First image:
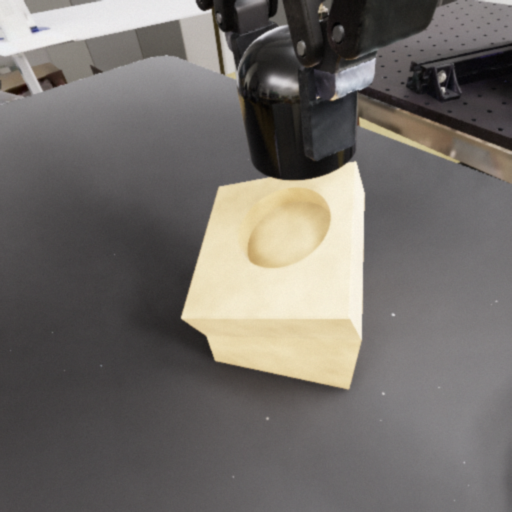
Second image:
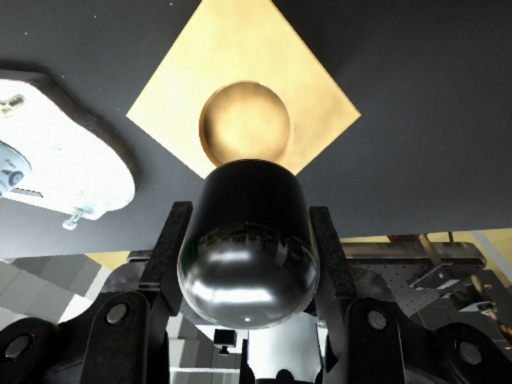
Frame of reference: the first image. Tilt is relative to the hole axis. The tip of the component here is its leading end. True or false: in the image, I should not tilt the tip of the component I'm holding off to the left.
True
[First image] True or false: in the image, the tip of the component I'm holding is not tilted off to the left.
False
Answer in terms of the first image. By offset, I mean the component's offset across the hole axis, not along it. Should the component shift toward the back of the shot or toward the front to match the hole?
Toward the front
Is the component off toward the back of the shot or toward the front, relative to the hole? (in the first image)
Toward the back
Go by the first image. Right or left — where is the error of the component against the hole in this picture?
Right
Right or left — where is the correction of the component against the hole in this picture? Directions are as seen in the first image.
Left
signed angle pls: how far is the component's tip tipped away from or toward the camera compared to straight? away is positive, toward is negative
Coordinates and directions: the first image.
-4°
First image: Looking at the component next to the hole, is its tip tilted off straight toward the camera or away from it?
Its tip is tilted off toward the camera.
